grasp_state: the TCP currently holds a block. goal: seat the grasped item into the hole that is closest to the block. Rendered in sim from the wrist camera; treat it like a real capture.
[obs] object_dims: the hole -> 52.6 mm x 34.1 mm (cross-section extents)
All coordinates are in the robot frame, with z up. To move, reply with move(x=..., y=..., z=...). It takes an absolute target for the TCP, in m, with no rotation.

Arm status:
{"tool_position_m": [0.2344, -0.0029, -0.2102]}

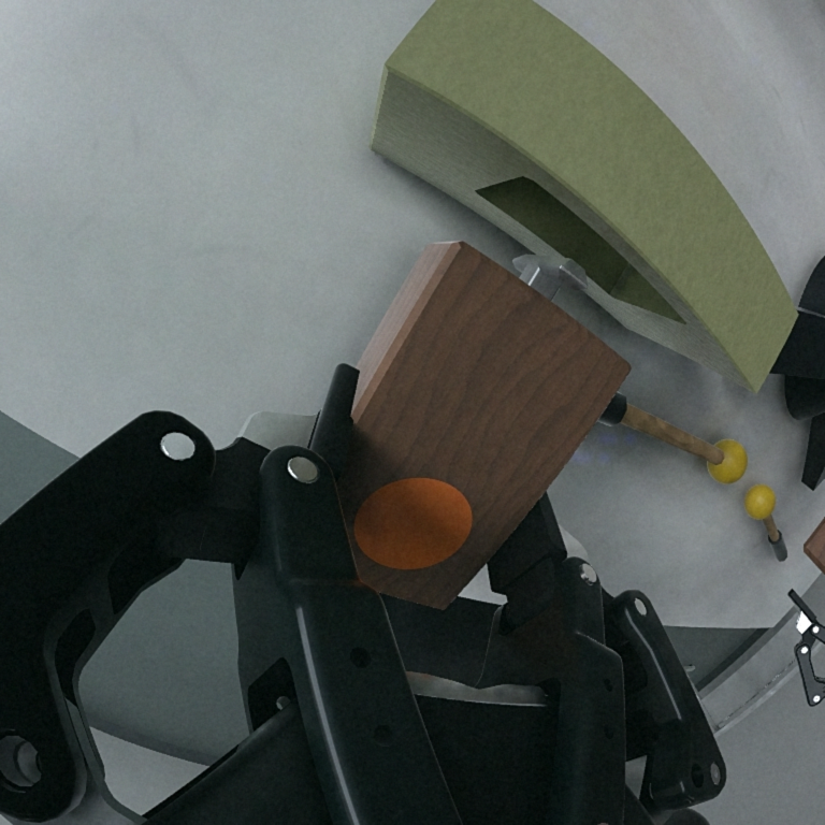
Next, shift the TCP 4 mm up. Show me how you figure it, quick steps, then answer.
Now at [0.2344, -0.0029, -0.2102]
Move by [0.0000, 0.0000, 0.0040]
x: 0.2344 + 0.0000 = 0.2344
y: -0.0029 + 0.0000 = -0.0029
z: -0.2102 + 0.0040 = -0.2062
Final answer: move(x=0.2344, y=-0.0029, z=-0.2062)
